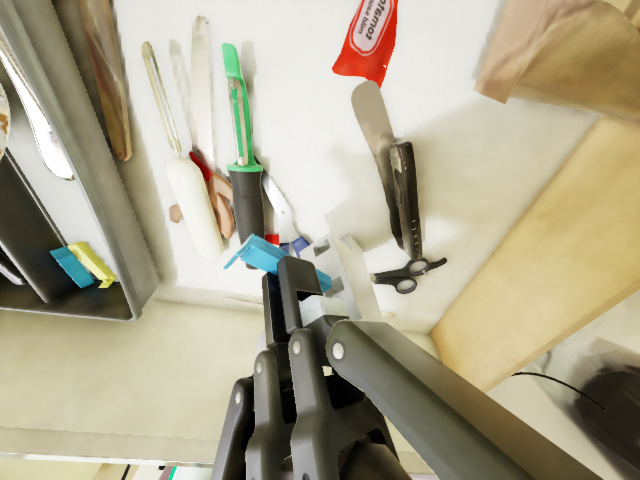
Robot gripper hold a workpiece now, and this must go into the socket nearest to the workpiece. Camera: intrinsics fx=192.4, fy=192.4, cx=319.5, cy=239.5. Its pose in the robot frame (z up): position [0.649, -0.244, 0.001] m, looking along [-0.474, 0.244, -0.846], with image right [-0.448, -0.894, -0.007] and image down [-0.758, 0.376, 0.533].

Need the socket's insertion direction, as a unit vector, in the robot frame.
[-0.92, -0.17, -0.36]
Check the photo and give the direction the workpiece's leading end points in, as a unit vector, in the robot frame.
[-0.92, -0.35, -0.17]
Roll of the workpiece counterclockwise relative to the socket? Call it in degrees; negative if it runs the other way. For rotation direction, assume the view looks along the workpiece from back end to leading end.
-0.9
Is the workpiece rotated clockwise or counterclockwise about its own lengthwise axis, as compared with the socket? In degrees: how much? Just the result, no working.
clockwise, 0.9 deg
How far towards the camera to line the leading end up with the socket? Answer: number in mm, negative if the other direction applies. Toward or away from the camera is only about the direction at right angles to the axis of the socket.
-4.4
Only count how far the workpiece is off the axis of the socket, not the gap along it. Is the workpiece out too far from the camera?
No
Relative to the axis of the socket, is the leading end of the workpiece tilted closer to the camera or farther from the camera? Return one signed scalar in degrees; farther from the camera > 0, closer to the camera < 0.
-15.4
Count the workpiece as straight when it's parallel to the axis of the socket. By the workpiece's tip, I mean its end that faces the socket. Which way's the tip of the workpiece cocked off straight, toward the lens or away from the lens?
Toward
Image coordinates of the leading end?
(325, 286)
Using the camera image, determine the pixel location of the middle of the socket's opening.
(333, 287)
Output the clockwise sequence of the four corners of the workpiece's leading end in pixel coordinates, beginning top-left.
(317, 286), (331, 276), (333, 287), (318, 297)
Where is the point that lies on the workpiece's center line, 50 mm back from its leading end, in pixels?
(255, 252)
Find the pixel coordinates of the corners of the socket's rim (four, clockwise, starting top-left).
(322, 285), (340, 275), (344, 289), (326, 298)
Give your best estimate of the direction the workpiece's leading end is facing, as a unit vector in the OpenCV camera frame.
[0.73, 0.48, 0.49]
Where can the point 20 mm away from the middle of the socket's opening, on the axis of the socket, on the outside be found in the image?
(317, 279)
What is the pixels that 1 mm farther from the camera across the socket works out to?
1.2
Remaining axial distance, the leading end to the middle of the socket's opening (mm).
15.0 mm
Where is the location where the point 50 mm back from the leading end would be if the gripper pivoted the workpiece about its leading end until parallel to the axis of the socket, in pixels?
(265, 257)
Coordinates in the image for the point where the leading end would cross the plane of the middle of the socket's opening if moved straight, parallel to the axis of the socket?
(336, 292)
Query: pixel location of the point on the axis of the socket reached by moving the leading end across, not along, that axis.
(321, 281)
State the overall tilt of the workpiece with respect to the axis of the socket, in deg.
15.4 deg
